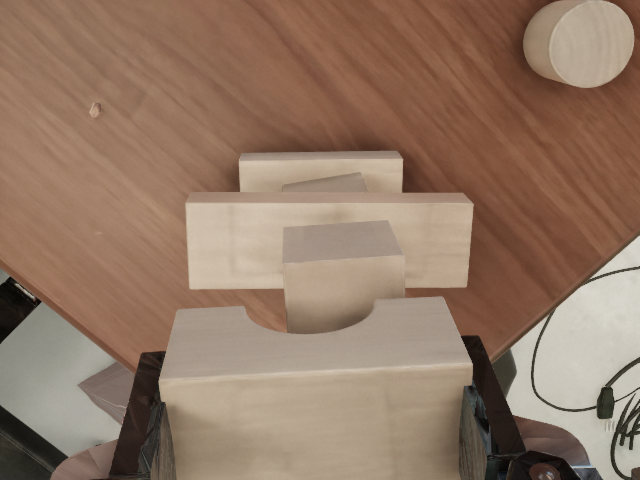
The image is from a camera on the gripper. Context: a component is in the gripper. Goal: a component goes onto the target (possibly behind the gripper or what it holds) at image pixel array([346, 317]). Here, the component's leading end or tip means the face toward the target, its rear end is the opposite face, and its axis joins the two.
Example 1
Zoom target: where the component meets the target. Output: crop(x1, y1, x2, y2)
crop(120, 90, 510, 480)
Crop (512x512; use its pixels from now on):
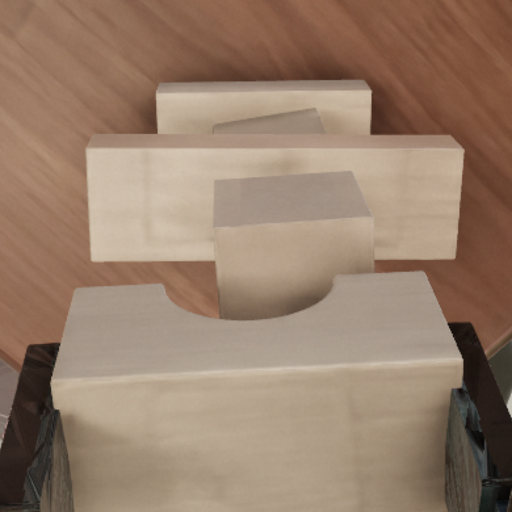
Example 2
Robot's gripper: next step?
Tilt the component's rear end 6° toward the camera, pivoting on its leading end. Shift the component 9.1 mm right and 5.9 mm toward the camera. Then guide it straight on.
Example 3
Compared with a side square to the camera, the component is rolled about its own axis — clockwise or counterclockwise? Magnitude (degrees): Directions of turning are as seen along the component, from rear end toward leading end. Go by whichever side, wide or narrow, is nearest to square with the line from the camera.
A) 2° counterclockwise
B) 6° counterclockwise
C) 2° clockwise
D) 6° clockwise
C
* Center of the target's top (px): (297, 299)
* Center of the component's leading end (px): (253, 348)
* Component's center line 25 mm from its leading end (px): (259, 437)
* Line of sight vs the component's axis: 33°
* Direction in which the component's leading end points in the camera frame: [-0.05, -0.41, 0.91]
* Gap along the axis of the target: 5.8 mm
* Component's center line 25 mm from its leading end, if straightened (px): (258, 423)
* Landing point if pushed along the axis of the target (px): (252, 334)
